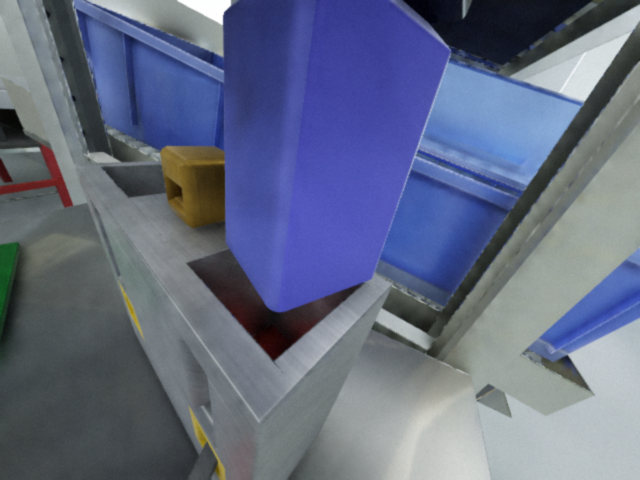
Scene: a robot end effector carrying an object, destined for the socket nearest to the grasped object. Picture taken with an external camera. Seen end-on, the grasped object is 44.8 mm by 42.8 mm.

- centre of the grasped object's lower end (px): (297, 258)
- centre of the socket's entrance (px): (280, 273)
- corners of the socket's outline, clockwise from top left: (186, 262), (283, 229), (364, 283), (273, 360)
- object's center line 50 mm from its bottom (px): (320, 112)
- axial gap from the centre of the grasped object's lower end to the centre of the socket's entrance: 3.7 mm
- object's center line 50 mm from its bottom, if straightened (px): (324, 112)
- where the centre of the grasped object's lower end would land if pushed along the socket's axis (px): (296, 265)

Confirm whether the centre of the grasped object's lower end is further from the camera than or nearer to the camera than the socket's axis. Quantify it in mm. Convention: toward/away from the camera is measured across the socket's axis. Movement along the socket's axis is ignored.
further, 5.8 mm

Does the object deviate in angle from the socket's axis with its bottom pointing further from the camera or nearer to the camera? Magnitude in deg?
nearer, 5°

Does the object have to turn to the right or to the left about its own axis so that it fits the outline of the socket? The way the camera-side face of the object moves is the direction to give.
right

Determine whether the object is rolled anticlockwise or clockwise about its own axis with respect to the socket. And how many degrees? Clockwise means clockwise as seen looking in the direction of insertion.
clockwise, 14°

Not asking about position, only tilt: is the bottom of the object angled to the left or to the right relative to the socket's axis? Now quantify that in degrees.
right, 1°

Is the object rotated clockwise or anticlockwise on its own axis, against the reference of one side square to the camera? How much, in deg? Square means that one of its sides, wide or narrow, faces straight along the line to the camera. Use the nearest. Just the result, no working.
anticlockwise, 36°
